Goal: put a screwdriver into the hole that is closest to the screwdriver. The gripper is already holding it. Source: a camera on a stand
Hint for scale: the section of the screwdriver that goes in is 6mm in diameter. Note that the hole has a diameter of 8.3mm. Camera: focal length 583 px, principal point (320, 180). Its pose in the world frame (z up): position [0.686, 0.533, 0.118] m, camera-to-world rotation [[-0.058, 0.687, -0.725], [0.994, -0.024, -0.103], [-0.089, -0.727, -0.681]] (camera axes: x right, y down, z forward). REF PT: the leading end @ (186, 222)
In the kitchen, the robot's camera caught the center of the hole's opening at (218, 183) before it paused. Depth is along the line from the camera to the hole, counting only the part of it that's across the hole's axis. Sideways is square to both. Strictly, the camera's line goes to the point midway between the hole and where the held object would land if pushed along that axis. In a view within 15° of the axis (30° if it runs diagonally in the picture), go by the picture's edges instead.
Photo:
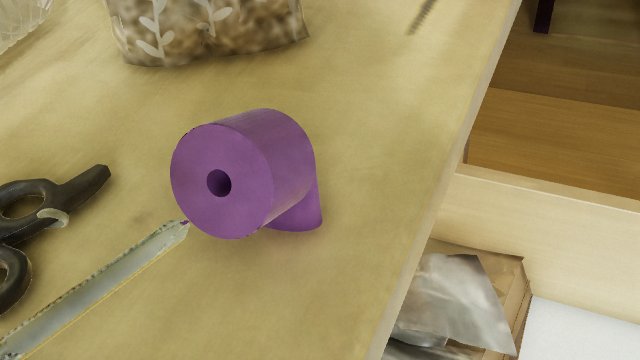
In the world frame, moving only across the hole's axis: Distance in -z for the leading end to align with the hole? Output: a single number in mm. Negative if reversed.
-4.1
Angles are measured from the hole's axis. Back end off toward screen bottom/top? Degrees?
Toward screen bottom, 6.4°
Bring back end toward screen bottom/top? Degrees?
Toward screen top, 6.4°
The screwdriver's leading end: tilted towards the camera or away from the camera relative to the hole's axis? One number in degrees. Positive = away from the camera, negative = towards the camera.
-12.0
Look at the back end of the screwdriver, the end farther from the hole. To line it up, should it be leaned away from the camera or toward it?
Toward it
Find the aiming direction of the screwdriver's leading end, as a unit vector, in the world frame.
[-0.87, 0.42, -0.25]
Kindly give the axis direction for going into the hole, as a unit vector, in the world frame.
[-0.84, 0.30, -0.45]
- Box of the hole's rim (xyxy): [206, 169, 231, 197]
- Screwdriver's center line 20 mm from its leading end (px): (128, 264)
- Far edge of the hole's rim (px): (208, 188)
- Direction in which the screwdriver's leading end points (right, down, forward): [0.49, -0.43, 0.76]
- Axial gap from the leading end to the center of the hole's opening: 19.5 mm
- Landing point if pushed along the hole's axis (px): (227, 200)
